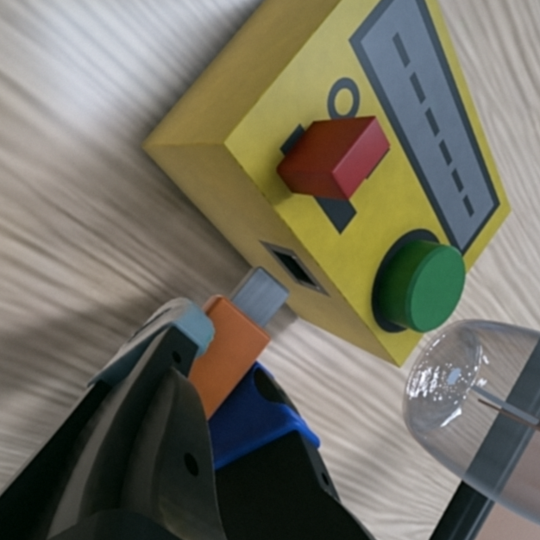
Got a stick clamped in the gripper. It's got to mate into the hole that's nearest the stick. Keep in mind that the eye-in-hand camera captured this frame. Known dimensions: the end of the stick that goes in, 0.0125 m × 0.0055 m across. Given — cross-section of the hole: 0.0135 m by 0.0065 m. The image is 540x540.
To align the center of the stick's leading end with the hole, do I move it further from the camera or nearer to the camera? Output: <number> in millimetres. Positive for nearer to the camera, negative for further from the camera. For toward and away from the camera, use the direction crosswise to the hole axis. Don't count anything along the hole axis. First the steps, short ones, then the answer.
Leading end at (273, 278), hole at (294, 268)
Gap along the axis ≈ 7.0 mm
Pushed straight in, it lands at (287, 259)
Its miss has a component of 2.8 px nearer to the camera
Scale that way ≈ 0.94 px/mm
Offset = 2.8 / 0.94 = 3.0 mm
=> -3.0
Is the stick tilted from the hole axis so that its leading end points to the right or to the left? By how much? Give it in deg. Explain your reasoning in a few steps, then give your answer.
Leading end at (273, 278)
30 mm back along its center line: (208, 356)
If it were straight, that would be at (211, 358)
The difference has a component of 3.2 px to the left
At about 3.57 px/mm, that's 3.2 / 3.57 = 0.9 mm
Its tail end leans asin(0.9 / 30) = 2° that way, so its leading end points to the right
=> Right, 2 degrees
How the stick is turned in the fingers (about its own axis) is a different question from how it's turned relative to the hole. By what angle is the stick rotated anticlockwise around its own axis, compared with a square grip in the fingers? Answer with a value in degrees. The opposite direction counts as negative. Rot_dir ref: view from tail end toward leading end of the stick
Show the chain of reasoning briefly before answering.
Across its leading end, its midline runs from (257, 264) to (288, 291)
Square in the fingers, that would run from (259, 264) to (286, 291)
So it's rolled about 14° anticlockwise
=> 14
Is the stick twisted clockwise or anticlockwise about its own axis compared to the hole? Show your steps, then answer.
Across its leading end, its midline runs from (257, 264) to (288, 291)
Matched to the hole, that would run from (262, 265) to (283, 289)
So it's rolled about 27° anticlockwise
=> Anticlockwise
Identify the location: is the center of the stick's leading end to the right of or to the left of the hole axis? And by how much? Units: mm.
Left, 3.1 mm
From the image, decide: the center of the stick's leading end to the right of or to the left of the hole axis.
Left
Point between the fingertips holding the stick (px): (202, 338)
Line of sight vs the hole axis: 74 degrees
